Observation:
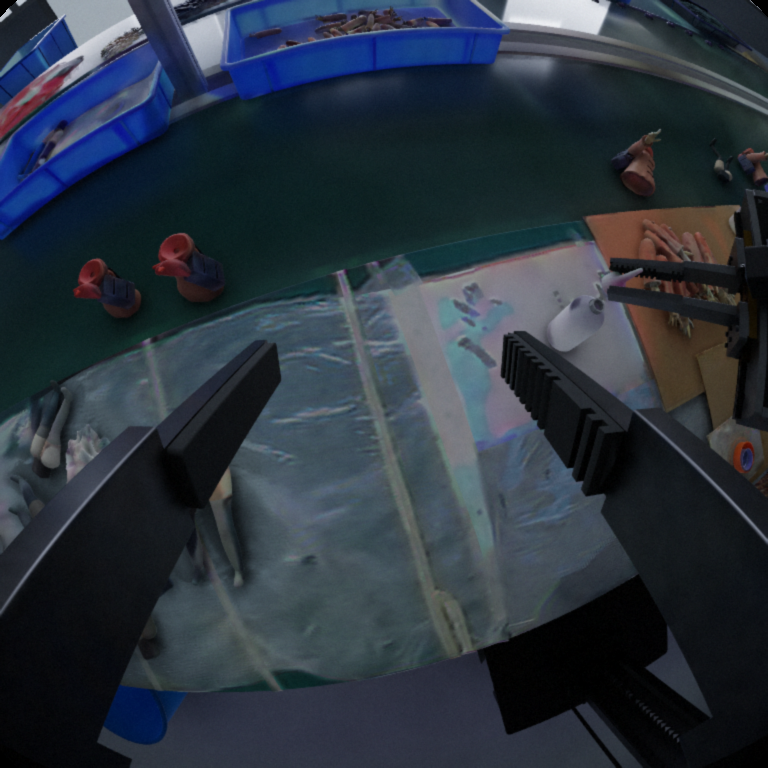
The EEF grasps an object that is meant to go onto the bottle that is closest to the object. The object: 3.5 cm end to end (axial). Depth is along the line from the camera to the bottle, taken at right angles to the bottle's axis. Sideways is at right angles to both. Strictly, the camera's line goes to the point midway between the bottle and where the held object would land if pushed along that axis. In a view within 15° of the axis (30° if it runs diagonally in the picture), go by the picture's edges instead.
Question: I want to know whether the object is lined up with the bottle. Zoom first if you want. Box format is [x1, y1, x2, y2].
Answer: [560, 240, 660, 340]
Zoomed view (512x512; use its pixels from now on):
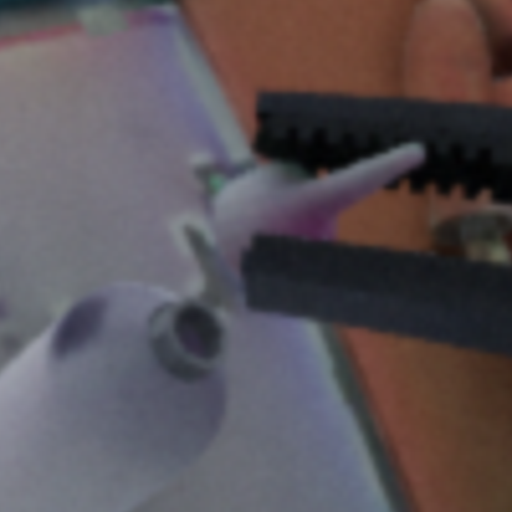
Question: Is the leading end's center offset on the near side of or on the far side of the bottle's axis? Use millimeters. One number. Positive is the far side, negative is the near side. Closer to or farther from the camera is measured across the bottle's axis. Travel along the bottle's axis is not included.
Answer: -4.2
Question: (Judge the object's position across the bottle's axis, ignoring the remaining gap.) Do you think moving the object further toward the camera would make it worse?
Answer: Yes
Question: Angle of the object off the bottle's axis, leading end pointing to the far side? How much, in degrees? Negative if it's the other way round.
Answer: -9
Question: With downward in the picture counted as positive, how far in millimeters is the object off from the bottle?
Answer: -6.9 mm
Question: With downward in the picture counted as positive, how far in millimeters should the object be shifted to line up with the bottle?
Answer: +6.9 mm
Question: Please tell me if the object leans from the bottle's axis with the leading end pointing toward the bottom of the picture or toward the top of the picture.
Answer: up
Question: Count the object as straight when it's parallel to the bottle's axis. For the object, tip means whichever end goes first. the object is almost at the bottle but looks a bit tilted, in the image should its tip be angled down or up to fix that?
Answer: its tip should be angled down.
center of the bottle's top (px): (199, 332)
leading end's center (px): (249, 237)
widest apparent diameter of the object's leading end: 114 px
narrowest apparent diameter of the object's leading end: 65 px
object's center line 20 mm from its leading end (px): (343, 190)
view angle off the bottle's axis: 40 degrees
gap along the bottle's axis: 28.2 mm
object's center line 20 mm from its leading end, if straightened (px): (321, 180)
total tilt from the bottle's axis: 12 degrees
